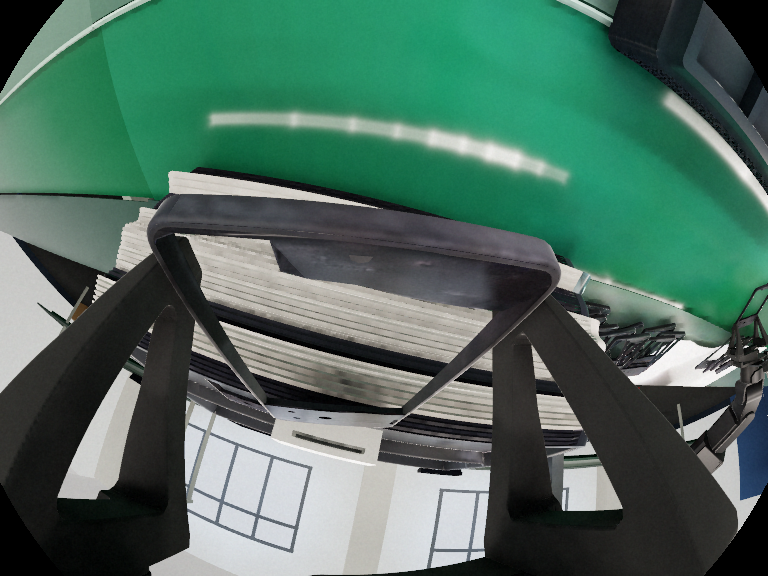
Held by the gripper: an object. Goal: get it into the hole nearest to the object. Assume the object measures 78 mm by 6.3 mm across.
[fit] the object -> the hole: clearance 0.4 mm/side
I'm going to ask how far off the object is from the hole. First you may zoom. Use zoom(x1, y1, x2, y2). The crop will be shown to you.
zoom(180, 160, 510, 490)
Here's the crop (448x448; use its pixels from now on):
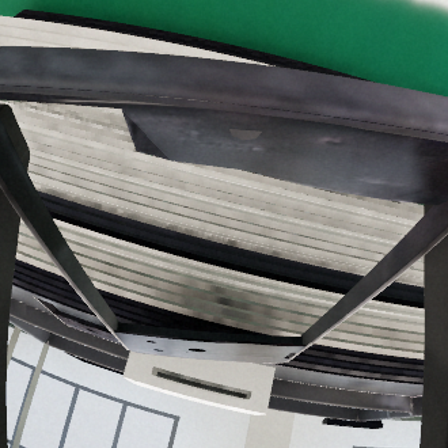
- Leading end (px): (207, 354)
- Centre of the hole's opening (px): (201, 384)
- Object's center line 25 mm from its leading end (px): (208, 345)
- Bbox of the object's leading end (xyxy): [136, 340, 279, 363]
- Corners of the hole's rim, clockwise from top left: (153, 366), (251, 391), (250, 399), (150, 374)
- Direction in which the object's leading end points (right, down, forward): [-0.18, 0.57, 0.80]

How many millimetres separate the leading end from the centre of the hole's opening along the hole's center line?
Unclear when looking along the axis: probably 108 to 142 mm. A look from the side would settle it.
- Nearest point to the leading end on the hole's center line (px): (201, 362)
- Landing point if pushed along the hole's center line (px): (204, 379)

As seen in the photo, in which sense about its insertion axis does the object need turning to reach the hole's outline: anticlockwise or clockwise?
clockwise

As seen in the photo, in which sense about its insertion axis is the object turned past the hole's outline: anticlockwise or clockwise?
anticlockwise

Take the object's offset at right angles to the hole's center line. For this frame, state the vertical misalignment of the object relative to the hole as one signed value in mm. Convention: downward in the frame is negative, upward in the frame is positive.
+4 mm

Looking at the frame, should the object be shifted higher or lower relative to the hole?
Lower

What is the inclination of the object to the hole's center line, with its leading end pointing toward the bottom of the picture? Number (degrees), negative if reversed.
0
